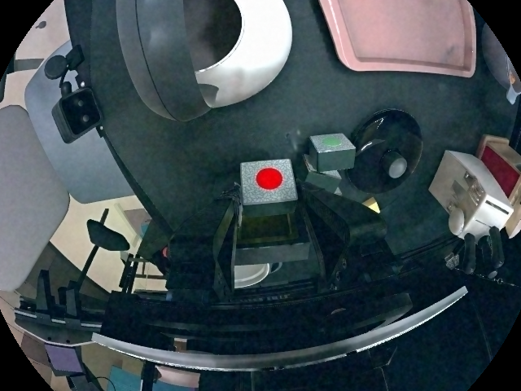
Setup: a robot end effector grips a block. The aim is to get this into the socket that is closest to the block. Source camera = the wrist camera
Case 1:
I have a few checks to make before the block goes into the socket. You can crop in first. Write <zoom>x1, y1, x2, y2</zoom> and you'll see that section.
<zoom>190, 140, 310, 260</zoom>
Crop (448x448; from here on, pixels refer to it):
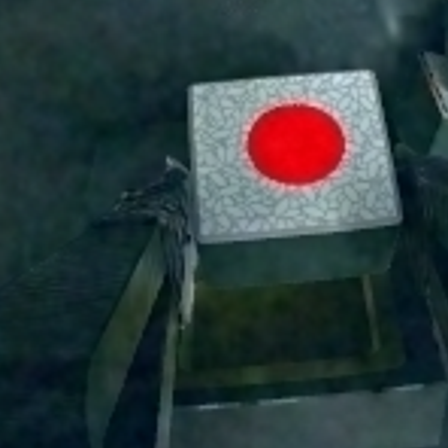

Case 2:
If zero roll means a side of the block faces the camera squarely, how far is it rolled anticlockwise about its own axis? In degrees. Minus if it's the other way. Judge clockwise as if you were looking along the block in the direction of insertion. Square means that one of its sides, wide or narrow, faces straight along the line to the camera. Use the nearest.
8

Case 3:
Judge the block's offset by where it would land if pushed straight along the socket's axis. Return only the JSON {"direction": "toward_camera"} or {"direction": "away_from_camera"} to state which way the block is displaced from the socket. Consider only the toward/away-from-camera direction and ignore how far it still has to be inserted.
{"direction": "away_from_camera"}

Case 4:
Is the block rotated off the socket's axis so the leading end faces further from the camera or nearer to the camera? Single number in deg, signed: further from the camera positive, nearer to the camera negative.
19

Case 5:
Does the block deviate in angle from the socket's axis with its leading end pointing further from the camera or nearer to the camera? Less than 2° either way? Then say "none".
further

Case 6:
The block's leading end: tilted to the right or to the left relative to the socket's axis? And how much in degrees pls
4° left

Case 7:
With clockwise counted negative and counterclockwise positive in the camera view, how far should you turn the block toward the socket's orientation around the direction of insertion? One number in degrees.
-2°

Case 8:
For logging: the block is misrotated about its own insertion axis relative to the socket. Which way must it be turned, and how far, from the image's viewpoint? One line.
clockwise 2 degrees

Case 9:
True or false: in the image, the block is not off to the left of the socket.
True

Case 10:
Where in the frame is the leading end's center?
(289, 207)

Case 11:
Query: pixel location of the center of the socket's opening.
(276, 291)

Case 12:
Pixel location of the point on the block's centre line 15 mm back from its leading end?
(291, 166)

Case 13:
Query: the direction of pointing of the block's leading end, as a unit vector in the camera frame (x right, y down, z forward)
[0.01, 0.53, 0.85]

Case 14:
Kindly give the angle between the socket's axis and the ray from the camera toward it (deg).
44

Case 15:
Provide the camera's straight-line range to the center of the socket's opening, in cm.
15.5 cm

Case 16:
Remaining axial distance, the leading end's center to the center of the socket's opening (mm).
13.5 mm

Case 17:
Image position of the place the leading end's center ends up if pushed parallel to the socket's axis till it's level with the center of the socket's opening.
(293, 254)

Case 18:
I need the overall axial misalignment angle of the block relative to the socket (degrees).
19

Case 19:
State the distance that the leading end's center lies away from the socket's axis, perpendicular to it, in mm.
12.0
